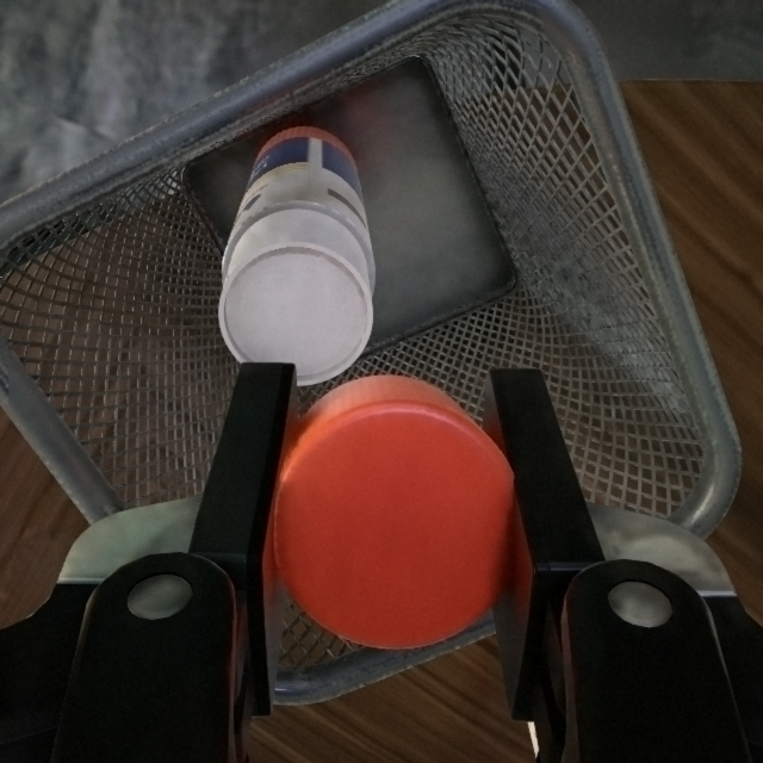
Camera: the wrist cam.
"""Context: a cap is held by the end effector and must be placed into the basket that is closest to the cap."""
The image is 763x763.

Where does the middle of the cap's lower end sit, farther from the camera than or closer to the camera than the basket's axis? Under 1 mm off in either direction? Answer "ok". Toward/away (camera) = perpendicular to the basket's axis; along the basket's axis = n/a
ok
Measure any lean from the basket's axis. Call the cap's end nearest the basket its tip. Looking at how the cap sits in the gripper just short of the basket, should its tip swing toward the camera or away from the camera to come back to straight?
Its tip should swing 20° toward the camera.
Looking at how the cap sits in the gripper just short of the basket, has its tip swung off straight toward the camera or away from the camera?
Its tip has swung 20° away from the camera.
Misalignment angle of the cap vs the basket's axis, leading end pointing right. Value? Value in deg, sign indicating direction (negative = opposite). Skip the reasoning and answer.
-2
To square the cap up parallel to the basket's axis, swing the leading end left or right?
Right
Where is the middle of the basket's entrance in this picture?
(374, 405)
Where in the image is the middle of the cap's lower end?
(385, 476)
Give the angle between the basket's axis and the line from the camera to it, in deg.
27 degrees
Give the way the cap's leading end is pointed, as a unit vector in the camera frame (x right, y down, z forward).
[-0.05, -0.10, 0.99]
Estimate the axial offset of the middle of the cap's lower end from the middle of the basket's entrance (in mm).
20.2 mm
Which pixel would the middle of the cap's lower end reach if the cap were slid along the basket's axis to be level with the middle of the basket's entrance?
(380, 405)
